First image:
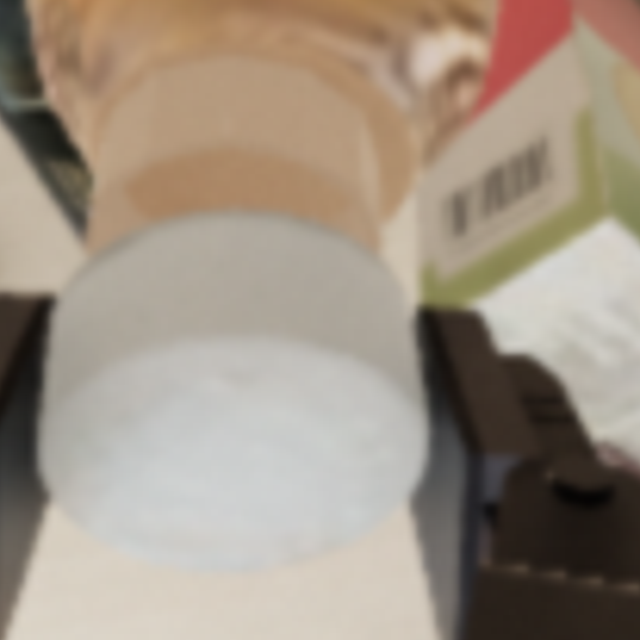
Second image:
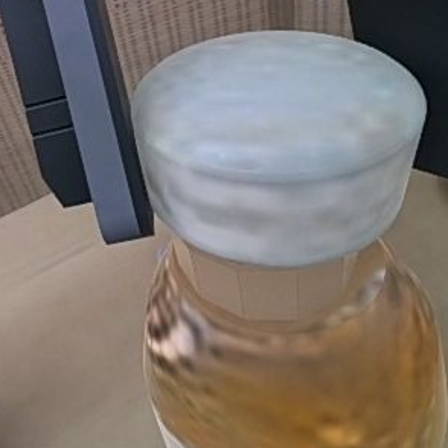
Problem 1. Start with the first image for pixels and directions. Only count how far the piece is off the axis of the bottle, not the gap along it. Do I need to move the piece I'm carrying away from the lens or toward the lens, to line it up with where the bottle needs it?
I need to move it toward the lens.

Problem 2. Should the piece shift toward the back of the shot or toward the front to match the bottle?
Toward the front

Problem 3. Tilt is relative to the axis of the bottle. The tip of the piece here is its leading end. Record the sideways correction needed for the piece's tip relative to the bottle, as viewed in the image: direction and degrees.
Right, 5°

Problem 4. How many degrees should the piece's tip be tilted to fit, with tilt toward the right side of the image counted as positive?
5°

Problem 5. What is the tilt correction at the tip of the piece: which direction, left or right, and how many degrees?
Right, 5°
